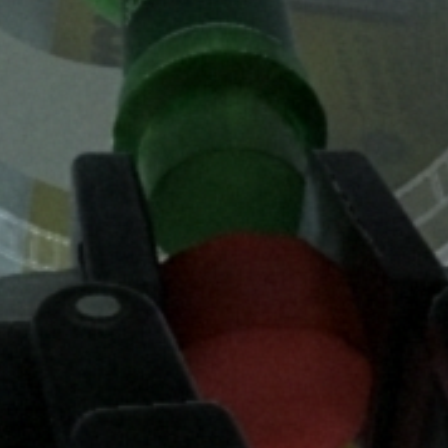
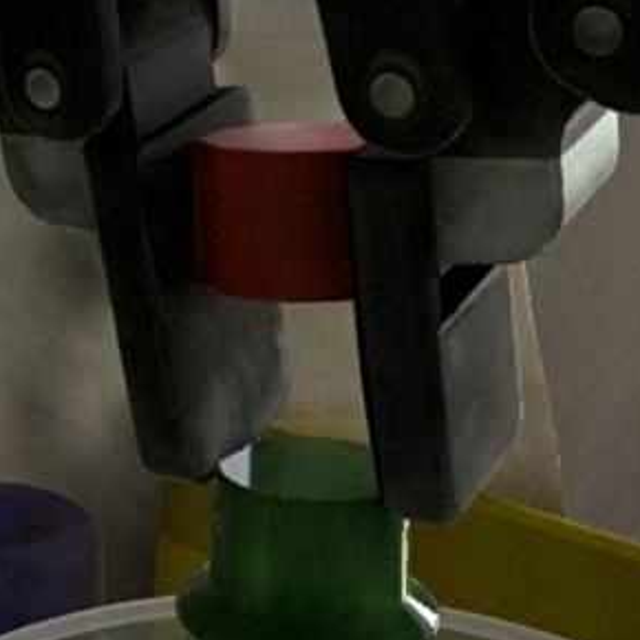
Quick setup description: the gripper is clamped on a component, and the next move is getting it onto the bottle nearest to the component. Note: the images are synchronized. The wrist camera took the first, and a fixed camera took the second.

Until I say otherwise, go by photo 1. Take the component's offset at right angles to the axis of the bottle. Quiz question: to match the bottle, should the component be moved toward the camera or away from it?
Away from it
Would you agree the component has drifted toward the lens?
Yes
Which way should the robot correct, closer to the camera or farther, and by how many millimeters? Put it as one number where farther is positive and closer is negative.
+3.1 mm
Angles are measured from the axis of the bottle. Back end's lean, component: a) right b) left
a
